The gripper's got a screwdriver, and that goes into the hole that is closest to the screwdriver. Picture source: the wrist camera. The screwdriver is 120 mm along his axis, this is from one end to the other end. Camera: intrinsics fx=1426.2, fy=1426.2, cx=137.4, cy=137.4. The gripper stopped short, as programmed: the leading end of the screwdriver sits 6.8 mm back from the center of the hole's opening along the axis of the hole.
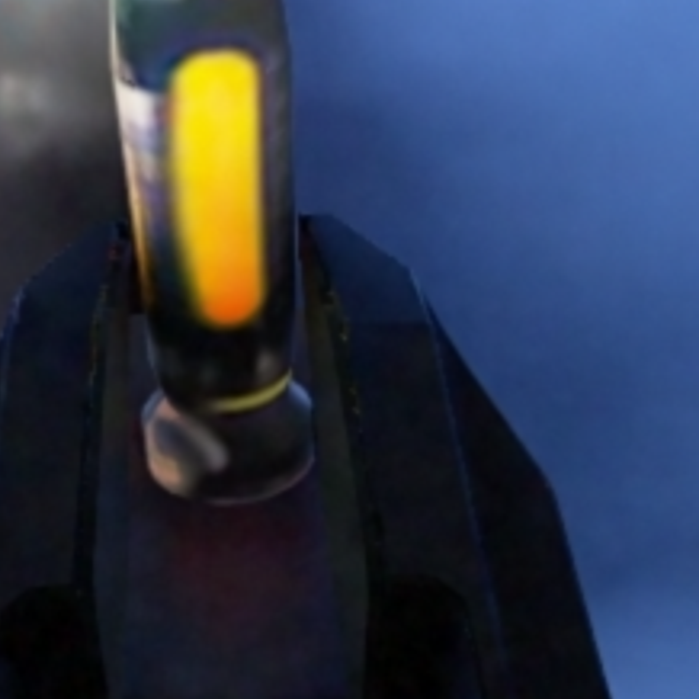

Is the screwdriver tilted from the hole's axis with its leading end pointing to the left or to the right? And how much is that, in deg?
1° right
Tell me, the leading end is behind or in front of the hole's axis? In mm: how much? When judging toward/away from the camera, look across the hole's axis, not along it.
11 mm in front
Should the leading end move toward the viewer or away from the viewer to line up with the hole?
away
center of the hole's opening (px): (225, 426)
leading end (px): (230, 456)
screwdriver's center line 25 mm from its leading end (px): (216, 291)
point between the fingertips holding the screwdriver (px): (212, 232)
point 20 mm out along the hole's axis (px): (217, 304)
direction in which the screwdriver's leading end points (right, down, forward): [0.10, 0.81, 0.59]
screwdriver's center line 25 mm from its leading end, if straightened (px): (219, 291)
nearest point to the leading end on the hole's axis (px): (222, 387)
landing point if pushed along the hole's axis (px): (232, 496)
